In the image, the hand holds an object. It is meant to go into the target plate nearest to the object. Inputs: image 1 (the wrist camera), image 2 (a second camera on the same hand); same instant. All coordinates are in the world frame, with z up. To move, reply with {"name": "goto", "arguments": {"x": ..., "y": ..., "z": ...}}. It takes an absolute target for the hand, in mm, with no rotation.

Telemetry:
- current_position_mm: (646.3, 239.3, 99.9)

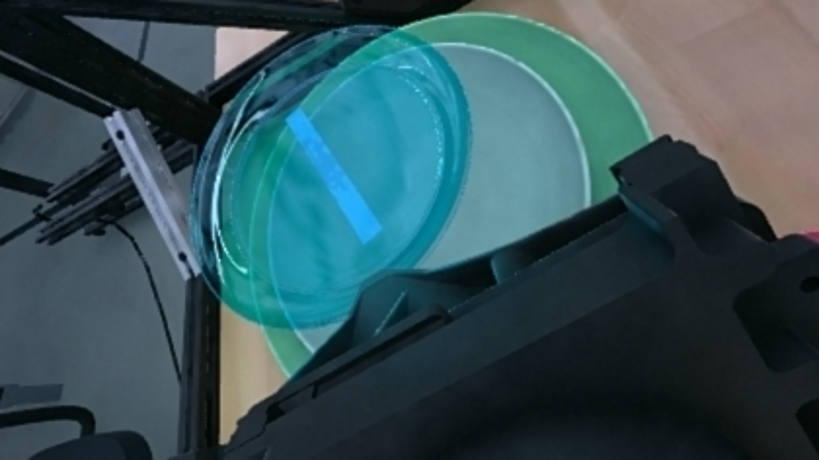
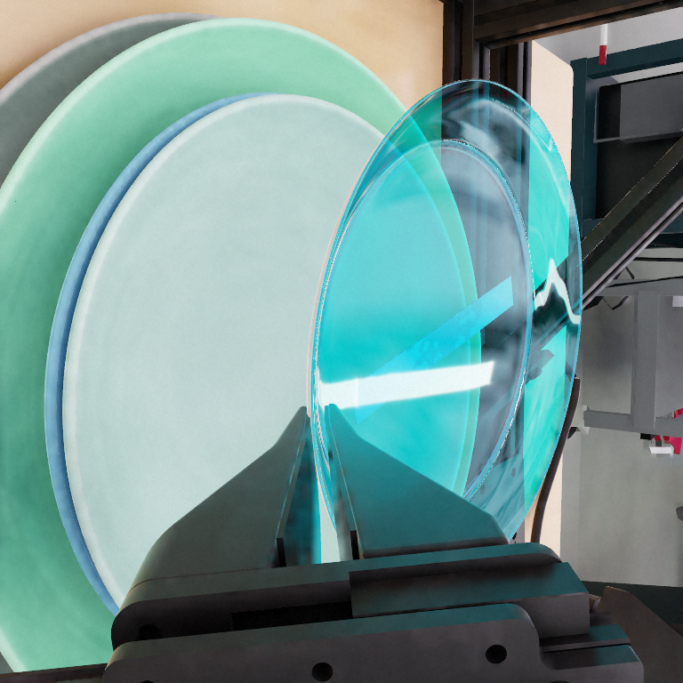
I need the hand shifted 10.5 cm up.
{"name": "goto", "arguments": {"x": 646.3, "y": 239.3, "z": 204.9}}
